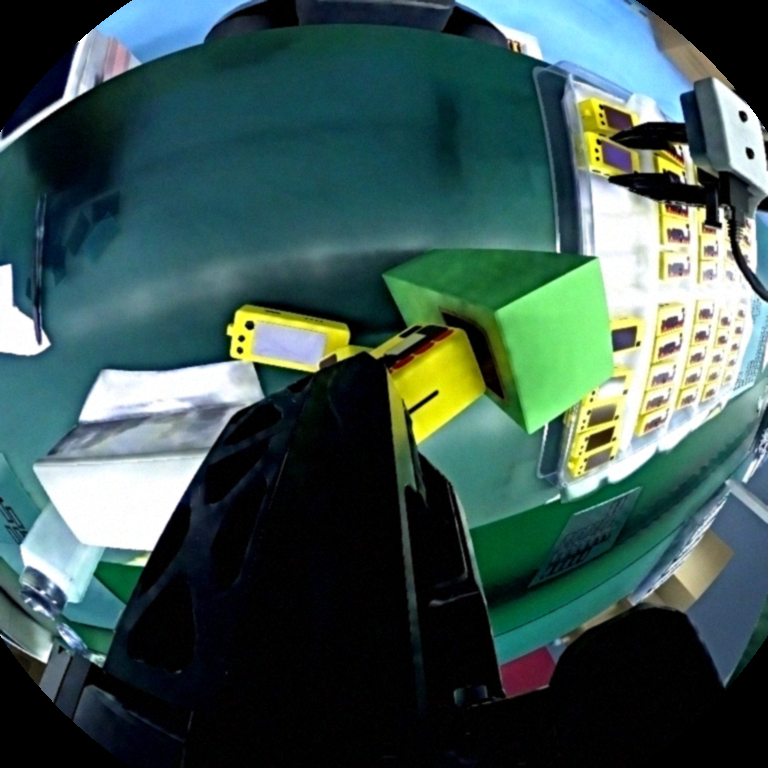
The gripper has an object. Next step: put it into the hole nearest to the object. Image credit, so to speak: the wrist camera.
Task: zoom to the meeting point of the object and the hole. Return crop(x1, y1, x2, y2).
crop(350, 260, 540, 450)
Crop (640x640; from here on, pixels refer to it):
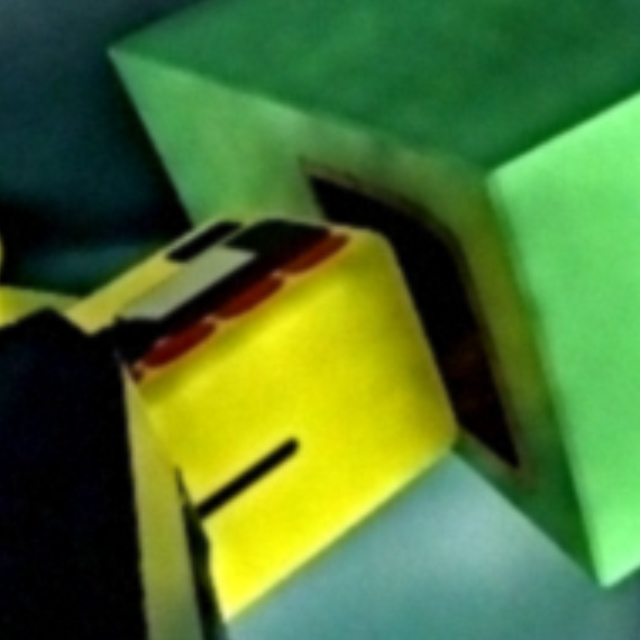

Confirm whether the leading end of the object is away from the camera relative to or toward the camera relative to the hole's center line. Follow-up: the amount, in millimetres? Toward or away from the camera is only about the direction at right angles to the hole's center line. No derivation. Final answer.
Away, 0.1 mm

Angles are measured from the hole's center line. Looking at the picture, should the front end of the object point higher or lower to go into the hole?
lower

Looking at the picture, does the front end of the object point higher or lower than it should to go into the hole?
higher

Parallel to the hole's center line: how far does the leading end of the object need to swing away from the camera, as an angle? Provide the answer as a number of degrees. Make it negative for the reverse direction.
-12

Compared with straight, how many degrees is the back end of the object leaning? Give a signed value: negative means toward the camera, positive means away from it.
-12°

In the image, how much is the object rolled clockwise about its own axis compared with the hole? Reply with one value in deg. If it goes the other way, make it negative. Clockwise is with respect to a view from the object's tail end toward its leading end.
-2

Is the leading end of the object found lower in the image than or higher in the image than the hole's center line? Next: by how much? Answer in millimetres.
Higher, 2.6 mm

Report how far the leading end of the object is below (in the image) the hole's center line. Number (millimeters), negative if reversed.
-2.6

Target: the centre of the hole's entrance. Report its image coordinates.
[409, 310]

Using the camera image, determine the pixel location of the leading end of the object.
[345, 311]

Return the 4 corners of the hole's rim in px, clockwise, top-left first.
[304, 165], [445, 234], [524, 479], [384, 362]

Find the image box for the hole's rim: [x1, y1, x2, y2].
[304, 165, 524, 479]

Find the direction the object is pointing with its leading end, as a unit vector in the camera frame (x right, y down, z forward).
[0.81, -0.55, 0.20]

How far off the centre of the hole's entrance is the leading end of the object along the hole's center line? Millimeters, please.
5.2 mm
